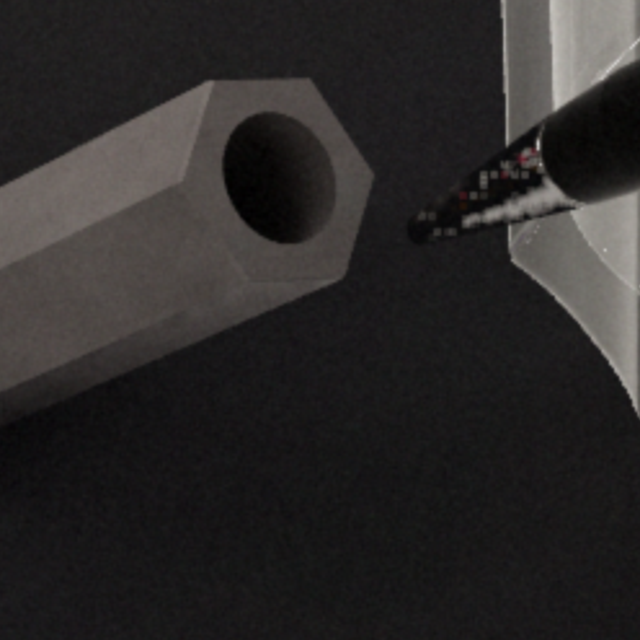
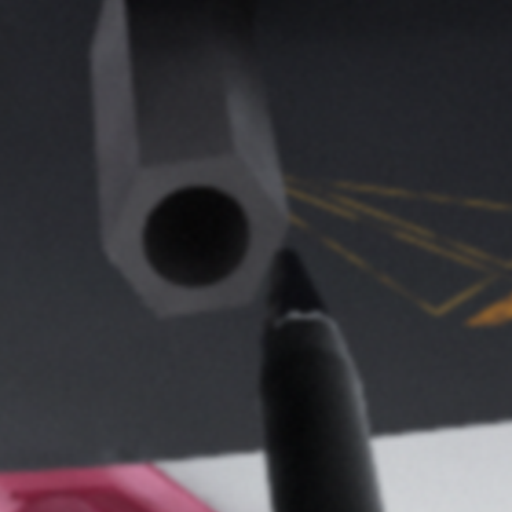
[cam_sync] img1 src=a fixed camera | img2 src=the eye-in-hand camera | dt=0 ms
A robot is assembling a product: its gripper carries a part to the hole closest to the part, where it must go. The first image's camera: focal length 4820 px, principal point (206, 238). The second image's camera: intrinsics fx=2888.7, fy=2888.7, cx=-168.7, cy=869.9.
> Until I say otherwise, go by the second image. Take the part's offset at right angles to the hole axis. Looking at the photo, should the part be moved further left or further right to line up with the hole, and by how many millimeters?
Further left, 7.9 mm
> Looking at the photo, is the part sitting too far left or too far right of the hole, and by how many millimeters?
Too far right, 7.9 mm
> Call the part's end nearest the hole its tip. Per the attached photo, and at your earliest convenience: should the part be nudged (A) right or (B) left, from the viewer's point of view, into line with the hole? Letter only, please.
B
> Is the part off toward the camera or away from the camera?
toward the camera
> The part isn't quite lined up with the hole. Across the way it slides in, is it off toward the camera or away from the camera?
toward
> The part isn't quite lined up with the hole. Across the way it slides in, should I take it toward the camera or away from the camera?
away
